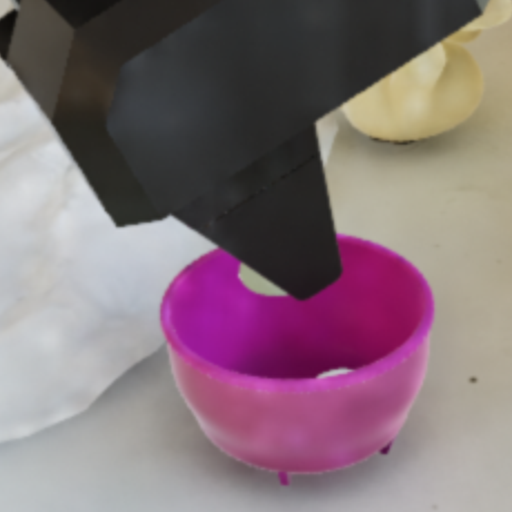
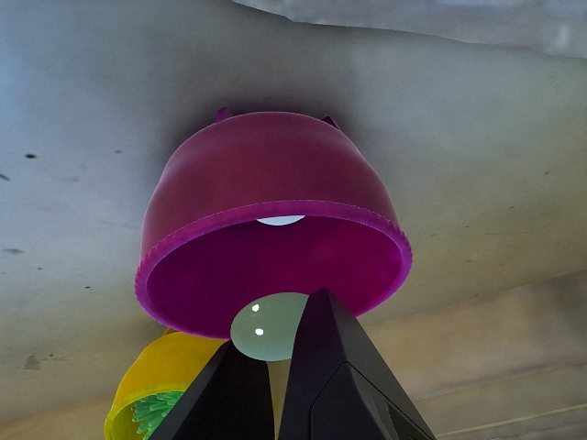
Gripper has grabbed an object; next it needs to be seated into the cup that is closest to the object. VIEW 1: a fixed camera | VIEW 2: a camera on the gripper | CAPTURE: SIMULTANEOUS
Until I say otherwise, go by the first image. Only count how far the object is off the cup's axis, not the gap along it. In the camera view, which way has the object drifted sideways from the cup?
To the left
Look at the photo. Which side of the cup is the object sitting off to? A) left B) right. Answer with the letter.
A
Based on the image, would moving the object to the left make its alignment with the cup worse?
Yes
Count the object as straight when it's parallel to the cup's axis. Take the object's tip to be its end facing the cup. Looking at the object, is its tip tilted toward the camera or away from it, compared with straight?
toward
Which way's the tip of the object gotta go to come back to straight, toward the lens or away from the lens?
Away
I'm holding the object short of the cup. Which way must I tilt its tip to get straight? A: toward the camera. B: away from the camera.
B
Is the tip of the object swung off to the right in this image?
Yes.
